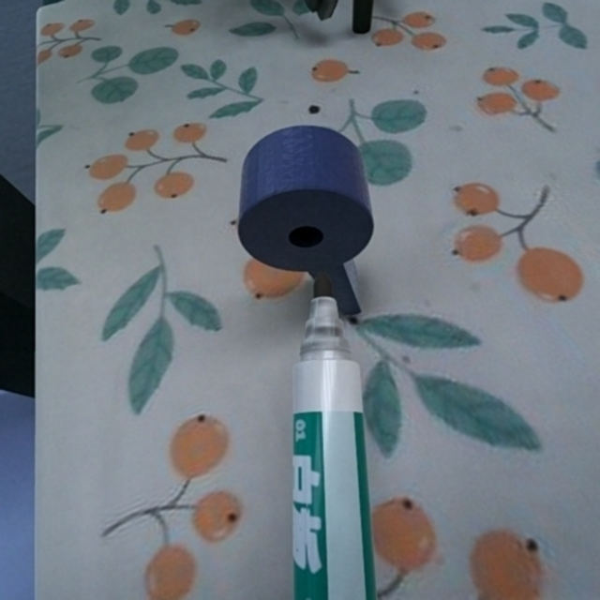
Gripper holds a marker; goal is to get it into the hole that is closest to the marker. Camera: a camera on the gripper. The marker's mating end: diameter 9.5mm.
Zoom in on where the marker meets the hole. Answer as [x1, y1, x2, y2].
[210, 200, 410, 400]
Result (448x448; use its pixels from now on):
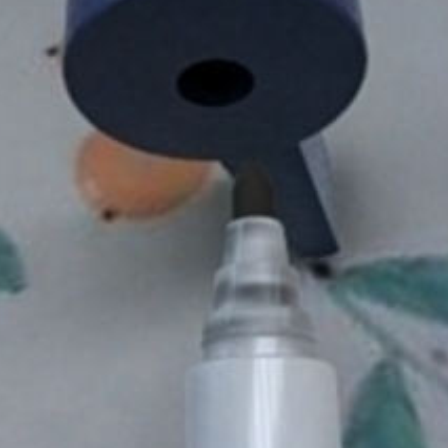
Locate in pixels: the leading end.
[251, 163]
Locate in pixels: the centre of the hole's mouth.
[215, 84]
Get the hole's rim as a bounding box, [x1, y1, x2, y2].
[175, 59, 254, 107]
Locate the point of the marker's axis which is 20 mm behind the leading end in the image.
[258, 321]
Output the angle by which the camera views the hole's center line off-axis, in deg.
53
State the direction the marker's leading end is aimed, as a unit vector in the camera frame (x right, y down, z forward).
[-0.01, -0.92, 0.39]
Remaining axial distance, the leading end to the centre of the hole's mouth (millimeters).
12.1 mm
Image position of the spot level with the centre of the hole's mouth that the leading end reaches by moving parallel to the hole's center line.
[246, 83]
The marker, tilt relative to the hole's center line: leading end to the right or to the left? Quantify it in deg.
1 deg right
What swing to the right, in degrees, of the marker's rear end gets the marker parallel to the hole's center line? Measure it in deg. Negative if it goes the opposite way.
+1
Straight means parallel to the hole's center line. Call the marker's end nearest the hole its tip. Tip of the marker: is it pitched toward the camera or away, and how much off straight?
Toward, 4°
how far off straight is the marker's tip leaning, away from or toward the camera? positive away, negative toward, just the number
-4°
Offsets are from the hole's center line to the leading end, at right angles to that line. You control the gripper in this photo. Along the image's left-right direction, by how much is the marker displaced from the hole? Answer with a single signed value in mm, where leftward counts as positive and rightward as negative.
-4.1 mm
